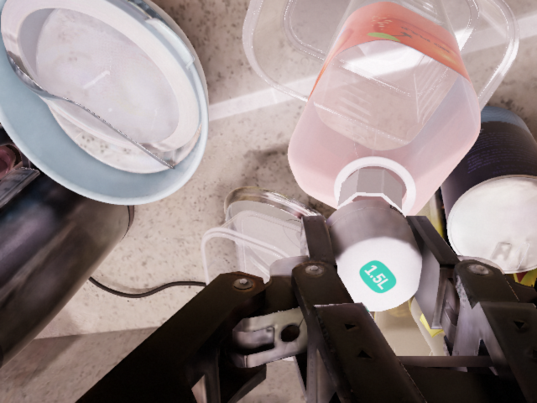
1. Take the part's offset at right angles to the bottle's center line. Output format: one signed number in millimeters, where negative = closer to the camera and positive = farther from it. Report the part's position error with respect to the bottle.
-2.6
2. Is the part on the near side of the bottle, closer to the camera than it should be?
Yes
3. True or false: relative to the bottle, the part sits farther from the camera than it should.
False
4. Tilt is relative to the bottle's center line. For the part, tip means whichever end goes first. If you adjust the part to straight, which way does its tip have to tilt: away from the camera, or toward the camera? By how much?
Toward the camera, 5 degrees
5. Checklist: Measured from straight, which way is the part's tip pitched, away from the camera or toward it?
The tip is pitched 5° away from the camera.
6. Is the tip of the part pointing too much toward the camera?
No
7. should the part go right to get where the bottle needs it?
yes
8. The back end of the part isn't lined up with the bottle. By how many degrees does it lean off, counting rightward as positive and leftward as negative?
+13°
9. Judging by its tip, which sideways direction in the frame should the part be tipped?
Right
